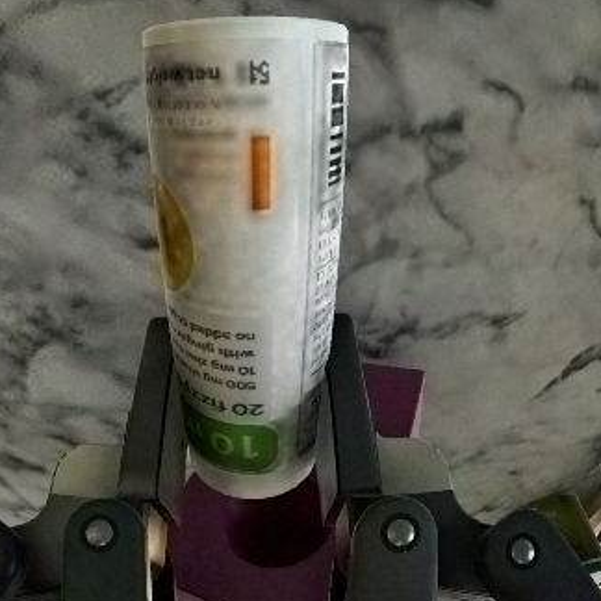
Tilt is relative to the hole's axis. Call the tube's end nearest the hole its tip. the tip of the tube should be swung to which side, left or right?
right

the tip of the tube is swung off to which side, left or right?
left
